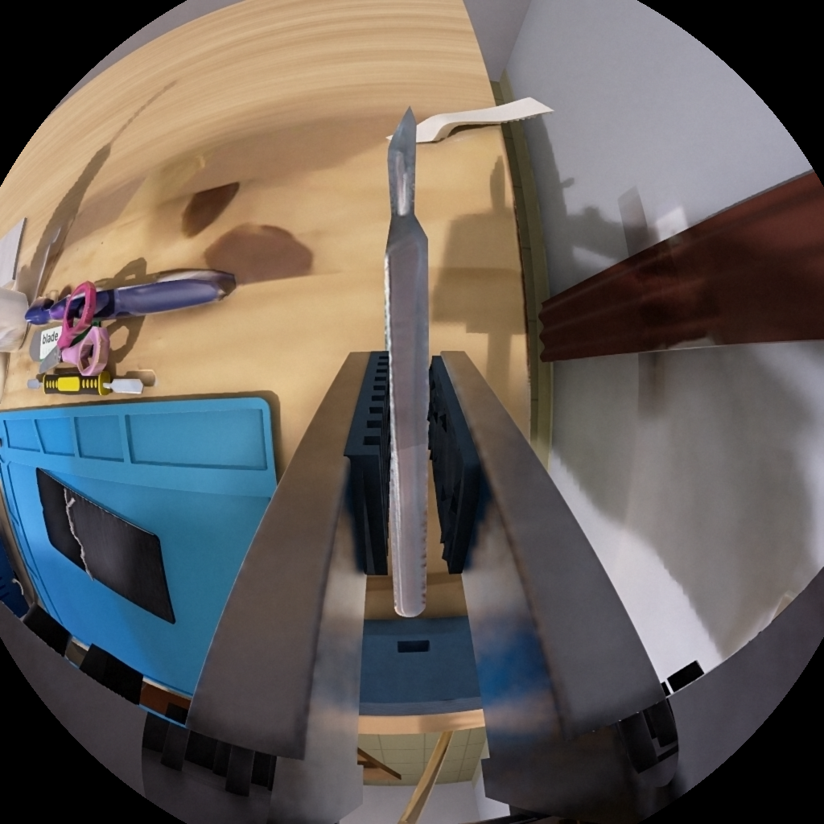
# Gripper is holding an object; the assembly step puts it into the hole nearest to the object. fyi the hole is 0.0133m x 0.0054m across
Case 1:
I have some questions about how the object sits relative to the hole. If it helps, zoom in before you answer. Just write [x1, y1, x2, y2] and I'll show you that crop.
[310, 520, 490, 700]
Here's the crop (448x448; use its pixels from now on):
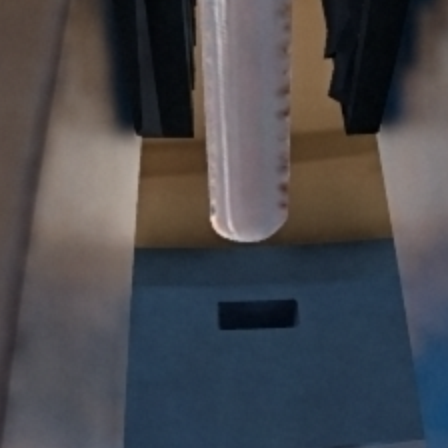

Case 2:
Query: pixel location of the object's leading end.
(246, 238)

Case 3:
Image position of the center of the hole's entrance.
(257, 314)

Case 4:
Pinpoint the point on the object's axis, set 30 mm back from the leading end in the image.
(244, 61)

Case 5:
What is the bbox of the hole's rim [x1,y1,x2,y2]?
[216, 298, 299, 330]

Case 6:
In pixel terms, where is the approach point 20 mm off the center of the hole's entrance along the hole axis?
(258, 264)

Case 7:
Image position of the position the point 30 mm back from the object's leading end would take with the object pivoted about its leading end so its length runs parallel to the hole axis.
(245, 107)

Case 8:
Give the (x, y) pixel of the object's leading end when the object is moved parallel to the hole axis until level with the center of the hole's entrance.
(248, 323)

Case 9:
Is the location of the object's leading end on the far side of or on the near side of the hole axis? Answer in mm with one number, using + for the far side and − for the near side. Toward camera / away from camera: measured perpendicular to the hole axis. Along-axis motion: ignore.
-1.7

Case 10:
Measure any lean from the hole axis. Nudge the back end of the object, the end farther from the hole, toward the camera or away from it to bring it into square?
Toward the camera

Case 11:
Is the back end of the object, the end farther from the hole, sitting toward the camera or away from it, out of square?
Away from it

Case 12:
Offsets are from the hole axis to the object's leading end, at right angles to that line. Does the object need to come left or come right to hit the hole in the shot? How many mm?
Right, 1.5 mm

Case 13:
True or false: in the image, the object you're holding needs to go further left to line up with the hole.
False

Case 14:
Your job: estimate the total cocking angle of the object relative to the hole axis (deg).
14 deg
